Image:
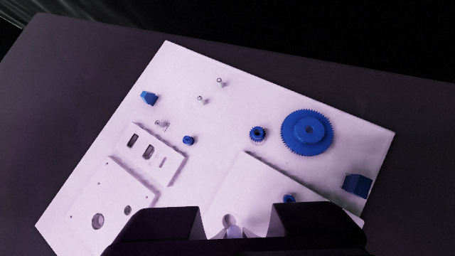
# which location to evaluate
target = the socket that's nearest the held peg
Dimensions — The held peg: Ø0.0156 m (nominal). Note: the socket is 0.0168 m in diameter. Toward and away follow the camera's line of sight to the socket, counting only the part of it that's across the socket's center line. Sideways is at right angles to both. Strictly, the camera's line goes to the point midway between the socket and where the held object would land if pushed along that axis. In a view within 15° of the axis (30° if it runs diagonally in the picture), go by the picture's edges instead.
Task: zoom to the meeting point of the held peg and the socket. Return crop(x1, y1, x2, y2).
crop(200, 156, 300, 256)
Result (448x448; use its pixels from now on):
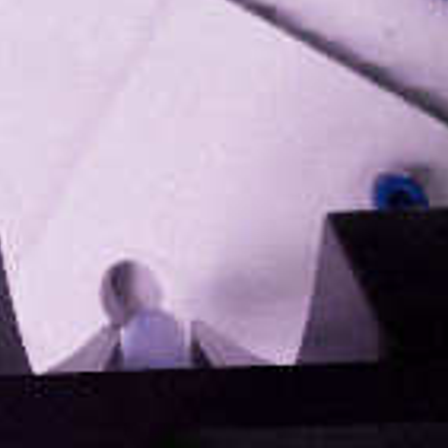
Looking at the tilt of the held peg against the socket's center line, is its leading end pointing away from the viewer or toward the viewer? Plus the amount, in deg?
11° away
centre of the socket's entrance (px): (130, 294)
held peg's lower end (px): (155, 348)
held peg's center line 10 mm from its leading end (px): (156, 360)
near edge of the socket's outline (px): (143, 263)
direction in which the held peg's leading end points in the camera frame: [0.03, 0.38, 0.92]
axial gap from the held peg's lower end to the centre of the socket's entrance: 24.2 mm
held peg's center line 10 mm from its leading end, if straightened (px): (149, 368)
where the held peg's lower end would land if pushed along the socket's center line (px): (167, 308)
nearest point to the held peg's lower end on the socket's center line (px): (113, 331)
